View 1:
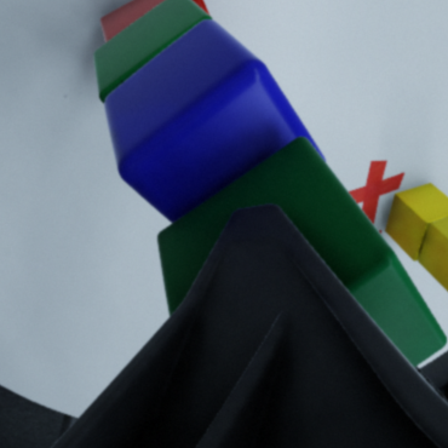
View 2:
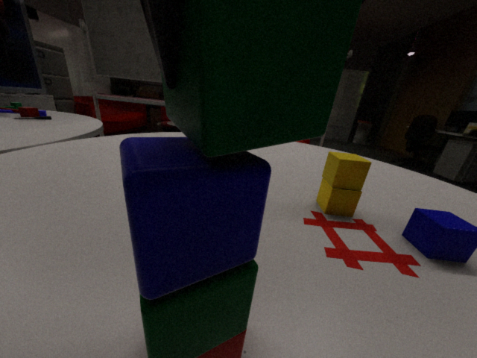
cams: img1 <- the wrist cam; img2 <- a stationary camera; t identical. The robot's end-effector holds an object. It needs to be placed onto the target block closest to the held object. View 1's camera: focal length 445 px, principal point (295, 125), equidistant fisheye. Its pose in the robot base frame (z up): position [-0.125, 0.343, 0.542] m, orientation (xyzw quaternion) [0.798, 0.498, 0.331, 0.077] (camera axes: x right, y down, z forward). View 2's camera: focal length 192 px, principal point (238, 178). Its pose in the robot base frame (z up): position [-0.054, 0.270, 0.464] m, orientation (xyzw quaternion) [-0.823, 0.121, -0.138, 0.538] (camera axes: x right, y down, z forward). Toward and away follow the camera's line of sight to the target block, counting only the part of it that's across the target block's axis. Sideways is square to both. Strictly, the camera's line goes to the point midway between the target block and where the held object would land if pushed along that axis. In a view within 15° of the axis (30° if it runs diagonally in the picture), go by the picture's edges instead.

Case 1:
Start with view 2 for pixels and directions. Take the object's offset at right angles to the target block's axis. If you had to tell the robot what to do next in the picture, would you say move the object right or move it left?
I'd say move it left.
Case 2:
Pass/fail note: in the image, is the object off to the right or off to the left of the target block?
Off to the right
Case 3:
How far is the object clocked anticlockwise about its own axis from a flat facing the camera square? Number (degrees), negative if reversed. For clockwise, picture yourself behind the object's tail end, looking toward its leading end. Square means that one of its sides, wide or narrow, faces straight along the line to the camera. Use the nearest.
30
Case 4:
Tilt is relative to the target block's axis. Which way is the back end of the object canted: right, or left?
It's canted left.
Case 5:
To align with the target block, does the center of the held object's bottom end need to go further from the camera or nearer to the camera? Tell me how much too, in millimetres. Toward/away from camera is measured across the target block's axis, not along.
5.1 mm nearer
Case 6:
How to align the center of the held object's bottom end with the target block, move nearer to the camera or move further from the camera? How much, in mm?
5.1 mm nearer
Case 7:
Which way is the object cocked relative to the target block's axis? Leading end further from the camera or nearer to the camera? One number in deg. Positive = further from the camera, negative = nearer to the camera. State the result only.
8
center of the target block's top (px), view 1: (236, 174)
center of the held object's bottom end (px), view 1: (271, 235)
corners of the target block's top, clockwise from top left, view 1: (121, 175), (261, 66), (329, 172), (218, 259)
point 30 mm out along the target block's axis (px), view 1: (281, 242)
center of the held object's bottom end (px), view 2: (239, 127)
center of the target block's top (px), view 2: (190, 147)
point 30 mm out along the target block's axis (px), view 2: (190, 61)
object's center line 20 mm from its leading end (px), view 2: (241, 74)
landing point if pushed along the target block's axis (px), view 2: (237, 147)
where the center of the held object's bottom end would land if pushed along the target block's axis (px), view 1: (259, 217)
